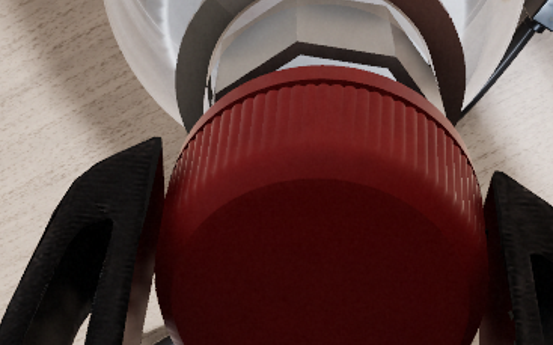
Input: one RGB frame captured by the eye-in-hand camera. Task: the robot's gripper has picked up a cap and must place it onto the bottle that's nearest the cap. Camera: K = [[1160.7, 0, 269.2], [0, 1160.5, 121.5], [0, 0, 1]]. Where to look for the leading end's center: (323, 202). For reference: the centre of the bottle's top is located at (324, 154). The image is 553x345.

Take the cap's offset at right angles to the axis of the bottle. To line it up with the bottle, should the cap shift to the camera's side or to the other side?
the camera's side
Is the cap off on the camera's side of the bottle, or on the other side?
the other side
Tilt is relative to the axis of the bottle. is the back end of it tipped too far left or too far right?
left
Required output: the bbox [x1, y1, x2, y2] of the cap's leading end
[171, 65, 478, 324]
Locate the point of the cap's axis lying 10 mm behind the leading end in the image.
(321, 260)
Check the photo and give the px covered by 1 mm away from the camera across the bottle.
8.5
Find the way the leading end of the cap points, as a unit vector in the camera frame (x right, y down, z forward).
[0.07, -0.47, 0.88]
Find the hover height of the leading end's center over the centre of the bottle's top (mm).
4.1
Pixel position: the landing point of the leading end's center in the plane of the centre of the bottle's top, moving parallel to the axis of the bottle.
(322, 181)
